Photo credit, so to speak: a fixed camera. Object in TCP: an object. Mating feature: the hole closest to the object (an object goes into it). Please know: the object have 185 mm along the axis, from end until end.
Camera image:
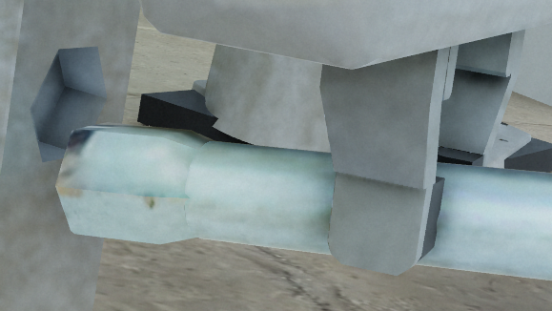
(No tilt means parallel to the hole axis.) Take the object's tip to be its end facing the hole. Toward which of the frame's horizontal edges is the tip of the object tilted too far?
Toward the bottom edge

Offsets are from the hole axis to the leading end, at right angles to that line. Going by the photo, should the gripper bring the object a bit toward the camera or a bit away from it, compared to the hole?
A bit away from the camera, 9.2 mm.

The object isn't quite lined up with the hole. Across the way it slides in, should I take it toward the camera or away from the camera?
away

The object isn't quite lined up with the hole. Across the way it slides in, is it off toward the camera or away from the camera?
toward

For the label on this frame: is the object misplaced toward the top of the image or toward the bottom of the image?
Bottom

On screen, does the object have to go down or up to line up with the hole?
Up
